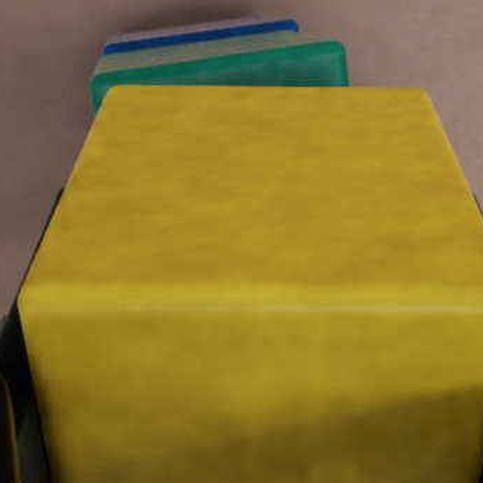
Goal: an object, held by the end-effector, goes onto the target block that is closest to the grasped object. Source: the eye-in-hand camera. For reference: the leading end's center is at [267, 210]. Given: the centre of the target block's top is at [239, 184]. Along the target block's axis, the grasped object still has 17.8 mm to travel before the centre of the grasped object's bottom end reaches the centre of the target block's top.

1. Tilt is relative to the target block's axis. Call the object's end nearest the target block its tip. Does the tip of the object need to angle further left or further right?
Further left

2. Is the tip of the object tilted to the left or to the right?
The tip is tilted to the right.

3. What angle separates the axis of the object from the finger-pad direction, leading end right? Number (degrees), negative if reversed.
0

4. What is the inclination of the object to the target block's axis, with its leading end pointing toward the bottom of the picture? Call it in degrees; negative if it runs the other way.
-18

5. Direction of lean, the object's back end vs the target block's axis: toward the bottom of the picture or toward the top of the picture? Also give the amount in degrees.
18° down

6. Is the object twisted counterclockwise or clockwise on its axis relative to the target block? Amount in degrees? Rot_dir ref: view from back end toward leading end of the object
6° clockwise

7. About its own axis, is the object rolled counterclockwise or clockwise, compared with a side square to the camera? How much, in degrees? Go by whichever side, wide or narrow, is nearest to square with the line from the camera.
1° clockwise

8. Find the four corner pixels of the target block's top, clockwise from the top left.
[88, 77], [346, 40], [371, 278], [133, 325]

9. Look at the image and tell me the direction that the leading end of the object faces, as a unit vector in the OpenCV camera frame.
[-0.02, -0.49, 0.87]

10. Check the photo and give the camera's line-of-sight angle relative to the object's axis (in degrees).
34

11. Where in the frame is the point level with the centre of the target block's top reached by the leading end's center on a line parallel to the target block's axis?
[250, 186]

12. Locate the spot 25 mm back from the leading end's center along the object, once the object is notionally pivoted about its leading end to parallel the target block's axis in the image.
[299, 258]
